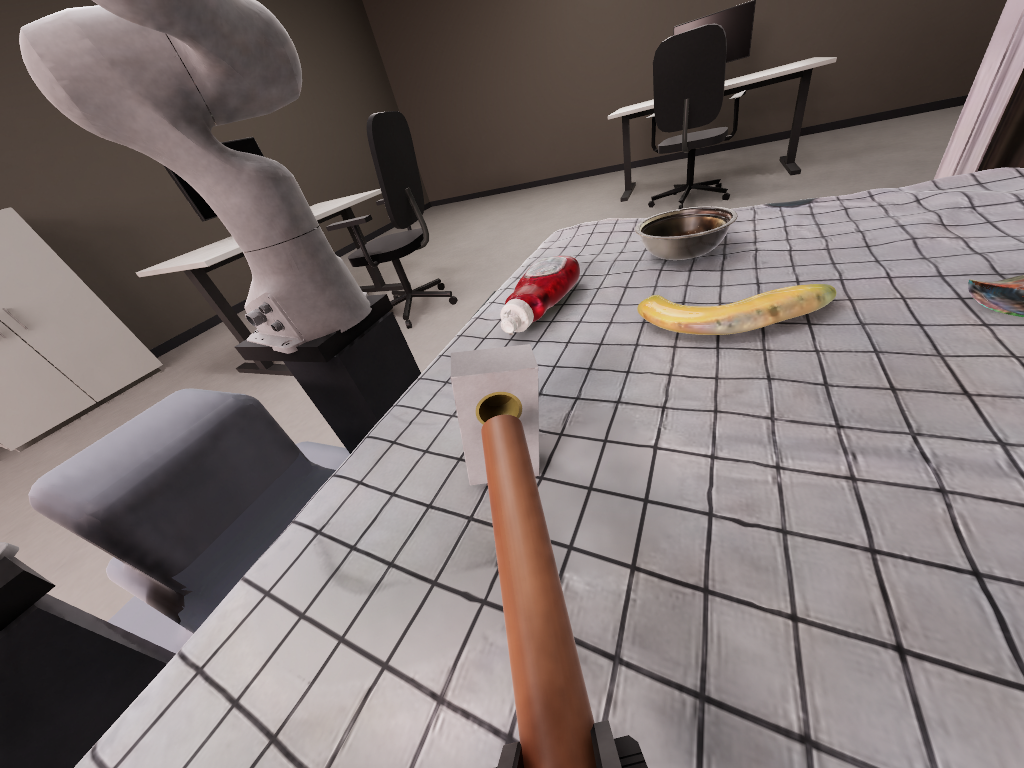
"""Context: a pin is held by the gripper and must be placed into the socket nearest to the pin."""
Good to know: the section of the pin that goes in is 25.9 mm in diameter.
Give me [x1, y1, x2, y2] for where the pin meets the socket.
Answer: [380, 340, 620, 580]
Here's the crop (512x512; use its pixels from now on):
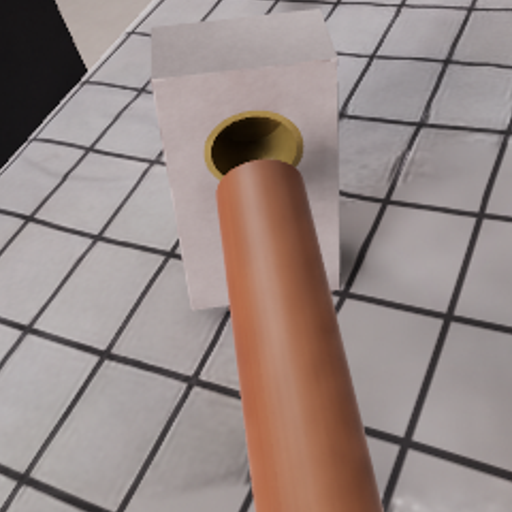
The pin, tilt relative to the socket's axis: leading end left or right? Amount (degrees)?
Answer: Left, 1°
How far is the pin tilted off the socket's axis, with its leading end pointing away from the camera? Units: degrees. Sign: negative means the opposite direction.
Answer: -7
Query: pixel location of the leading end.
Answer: (259, 187)
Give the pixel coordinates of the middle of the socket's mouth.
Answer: (254, 151)
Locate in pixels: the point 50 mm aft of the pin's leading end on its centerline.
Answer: (288, 341)
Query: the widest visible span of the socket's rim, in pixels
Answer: 86 px
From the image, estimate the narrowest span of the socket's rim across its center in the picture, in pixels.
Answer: 66 px
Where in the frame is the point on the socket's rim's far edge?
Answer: (259, 183)
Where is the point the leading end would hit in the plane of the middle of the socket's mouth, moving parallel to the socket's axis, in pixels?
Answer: (253, 150)
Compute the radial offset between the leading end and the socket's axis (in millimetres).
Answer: 0 mm
